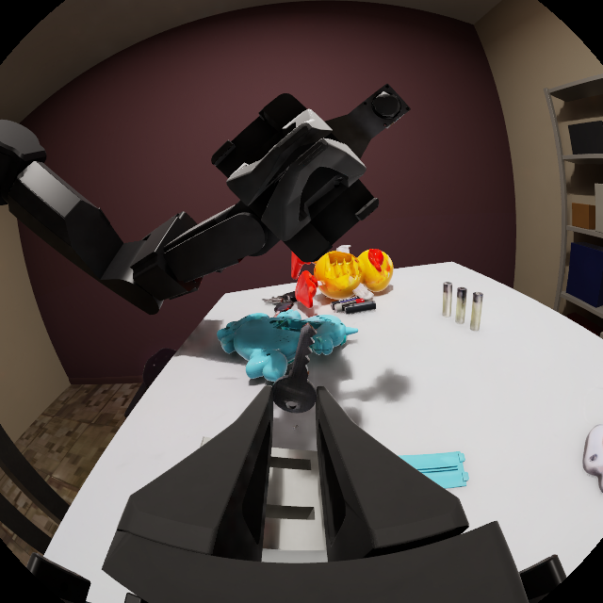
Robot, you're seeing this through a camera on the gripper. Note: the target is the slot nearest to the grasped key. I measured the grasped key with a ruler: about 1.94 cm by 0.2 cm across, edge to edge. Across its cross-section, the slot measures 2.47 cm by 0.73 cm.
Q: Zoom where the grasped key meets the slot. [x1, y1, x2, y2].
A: [170, 310, 380, 520]
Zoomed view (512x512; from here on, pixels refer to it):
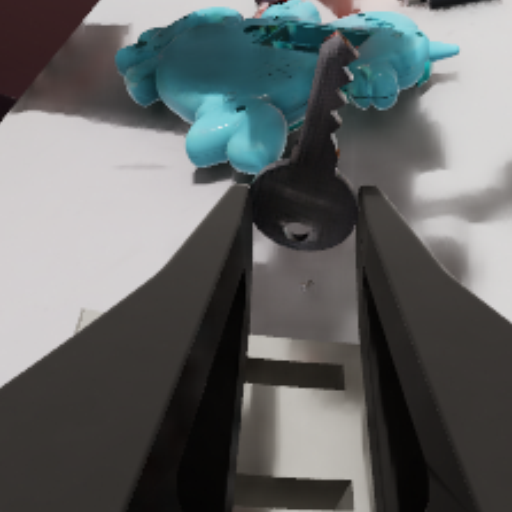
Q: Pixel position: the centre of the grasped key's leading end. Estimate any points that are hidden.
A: [293, 245]
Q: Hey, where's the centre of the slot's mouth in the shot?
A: [288, 373]
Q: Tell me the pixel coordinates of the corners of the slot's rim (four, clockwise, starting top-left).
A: [233, 355], [343, 364], [345, 390], [231, 381]
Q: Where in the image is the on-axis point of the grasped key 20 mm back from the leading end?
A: [313, 156]
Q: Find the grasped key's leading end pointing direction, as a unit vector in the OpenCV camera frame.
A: [-0.19, 0.94, 0.29]
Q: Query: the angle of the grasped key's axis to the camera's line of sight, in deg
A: 49.3
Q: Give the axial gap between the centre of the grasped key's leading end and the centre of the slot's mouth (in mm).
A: 40
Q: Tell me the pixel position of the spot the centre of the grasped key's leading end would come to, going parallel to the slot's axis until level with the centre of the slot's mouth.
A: [266, 366]
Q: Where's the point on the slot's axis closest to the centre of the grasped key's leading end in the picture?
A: [321, 254]
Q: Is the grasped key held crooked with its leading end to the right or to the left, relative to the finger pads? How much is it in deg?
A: 9.8° left
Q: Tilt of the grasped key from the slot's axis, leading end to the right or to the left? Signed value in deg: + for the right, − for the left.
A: 0.0
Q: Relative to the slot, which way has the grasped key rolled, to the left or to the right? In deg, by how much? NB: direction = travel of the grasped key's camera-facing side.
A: 10.8° left
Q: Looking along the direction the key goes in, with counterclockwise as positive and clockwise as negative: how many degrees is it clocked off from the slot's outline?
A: -10.8°
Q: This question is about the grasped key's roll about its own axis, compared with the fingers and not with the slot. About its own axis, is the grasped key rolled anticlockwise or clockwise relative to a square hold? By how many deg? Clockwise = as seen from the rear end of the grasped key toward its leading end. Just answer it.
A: 9.0° clockwise
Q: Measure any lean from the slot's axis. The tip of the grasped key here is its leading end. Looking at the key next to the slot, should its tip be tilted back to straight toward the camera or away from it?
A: Its tip should be tilted back away from the camera.
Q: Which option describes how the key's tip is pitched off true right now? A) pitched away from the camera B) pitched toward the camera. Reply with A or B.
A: B
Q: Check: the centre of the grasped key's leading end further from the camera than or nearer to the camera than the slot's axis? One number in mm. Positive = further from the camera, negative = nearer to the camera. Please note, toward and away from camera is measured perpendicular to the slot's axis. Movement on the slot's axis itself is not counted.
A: 1
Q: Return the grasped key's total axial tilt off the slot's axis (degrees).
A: 3.8
